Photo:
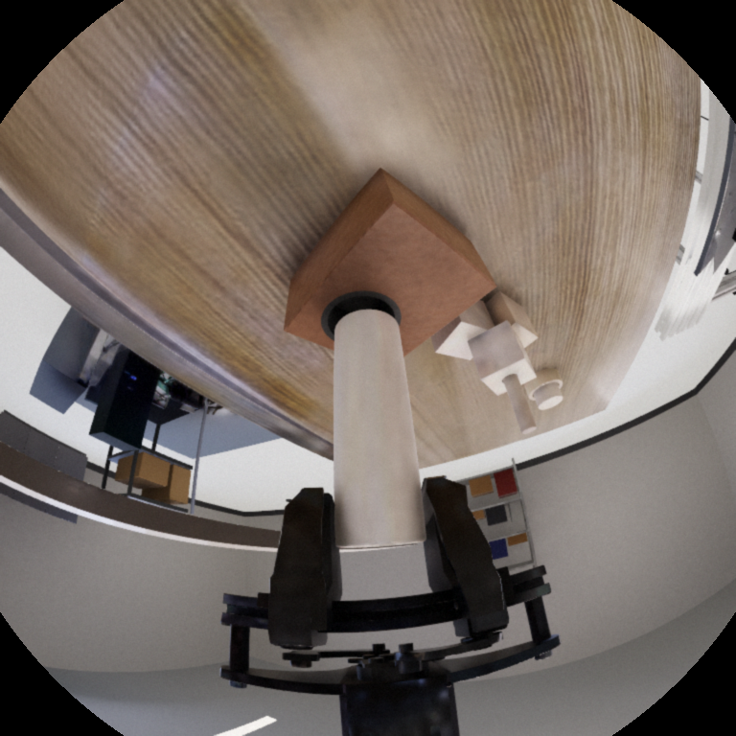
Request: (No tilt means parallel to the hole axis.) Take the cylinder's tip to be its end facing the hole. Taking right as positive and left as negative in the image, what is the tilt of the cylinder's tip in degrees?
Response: 2°
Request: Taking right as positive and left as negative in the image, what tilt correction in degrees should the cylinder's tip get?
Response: -2°
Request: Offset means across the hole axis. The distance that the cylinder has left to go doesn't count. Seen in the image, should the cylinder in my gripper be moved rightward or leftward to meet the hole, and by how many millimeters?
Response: Leftward, 2 mm
